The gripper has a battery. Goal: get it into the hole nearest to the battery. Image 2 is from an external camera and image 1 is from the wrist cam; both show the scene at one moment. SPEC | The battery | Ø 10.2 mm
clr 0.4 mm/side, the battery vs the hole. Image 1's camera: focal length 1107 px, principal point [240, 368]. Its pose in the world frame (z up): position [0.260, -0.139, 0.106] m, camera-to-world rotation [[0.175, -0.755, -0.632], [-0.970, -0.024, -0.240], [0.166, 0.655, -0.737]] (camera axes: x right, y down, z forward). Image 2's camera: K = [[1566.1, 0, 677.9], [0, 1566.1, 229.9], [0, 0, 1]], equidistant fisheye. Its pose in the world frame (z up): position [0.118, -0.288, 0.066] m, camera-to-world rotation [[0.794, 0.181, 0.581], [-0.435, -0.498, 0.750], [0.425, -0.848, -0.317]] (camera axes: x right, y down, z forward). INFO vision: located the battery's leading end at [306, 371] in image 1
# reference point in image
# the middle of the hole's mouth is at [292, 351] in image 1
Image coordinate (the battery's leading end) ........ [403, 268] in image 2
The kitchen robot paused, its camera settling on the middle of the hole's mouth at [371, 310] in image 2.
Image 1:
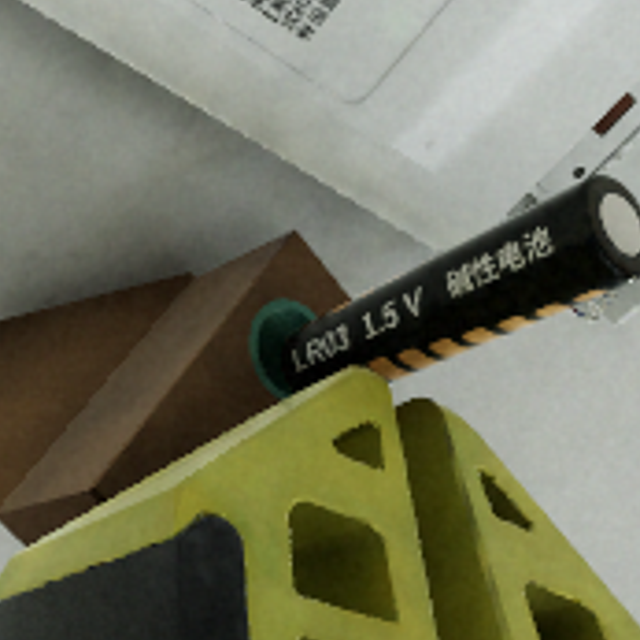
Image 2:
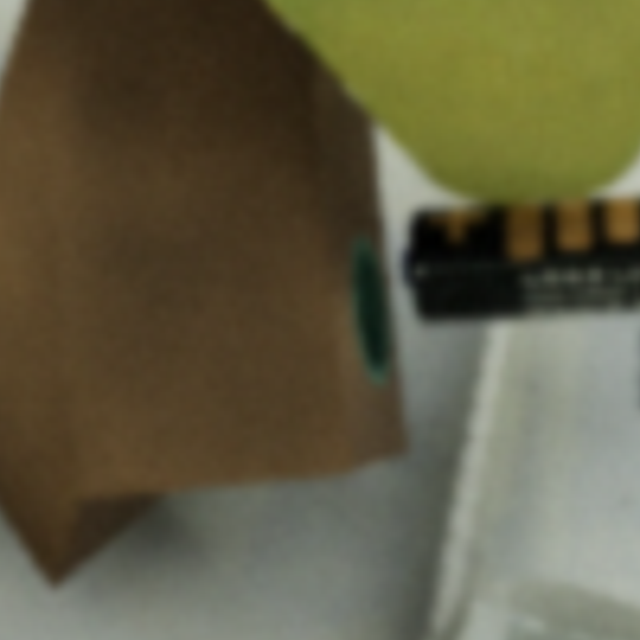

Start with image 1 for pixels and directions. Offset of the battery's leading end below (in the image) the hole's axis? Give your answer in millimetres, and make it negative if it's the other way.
2.8
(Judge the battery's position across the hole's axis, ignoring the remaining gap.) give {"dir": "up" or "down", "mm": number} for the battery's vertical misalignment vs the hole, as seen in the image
{"dir": "down", "mm": 2.8}
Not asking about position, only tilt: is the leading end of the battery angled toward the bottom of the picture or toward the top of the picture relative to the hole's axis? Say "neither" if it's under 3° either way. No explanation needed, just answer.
Down
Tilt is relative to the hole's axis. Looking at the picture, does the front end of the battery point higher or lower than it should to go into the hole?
lower
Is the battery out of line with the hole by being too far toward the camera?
Yes
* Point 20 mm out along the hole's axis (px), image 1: [409, 310]
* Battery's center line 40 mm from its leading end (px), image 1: [580, 243]
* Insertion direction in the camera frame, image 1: [-0.60, 0.21, 0.77]
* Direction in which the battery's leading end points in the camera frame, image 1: [-0.58, 0.29, 0.76]
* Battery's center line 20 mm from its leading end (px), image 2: [632, 254]
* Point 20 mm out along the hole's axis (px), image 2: [595, 283]
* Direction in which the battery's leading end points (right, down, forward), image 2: [-1.00, 0.06, -0.04]
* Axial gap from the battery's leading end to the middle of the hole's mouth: 3.6 mm
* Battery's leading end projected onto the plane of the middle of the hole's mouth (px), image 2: [363, 272]
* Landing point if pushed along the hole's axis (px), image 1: [287, 377]
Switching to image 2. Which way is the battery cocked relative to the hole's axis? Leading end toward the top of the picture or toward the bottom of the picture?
Up
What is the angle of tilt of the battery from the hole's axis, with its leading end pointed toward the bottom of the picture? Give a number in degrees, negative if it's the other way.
-3.4
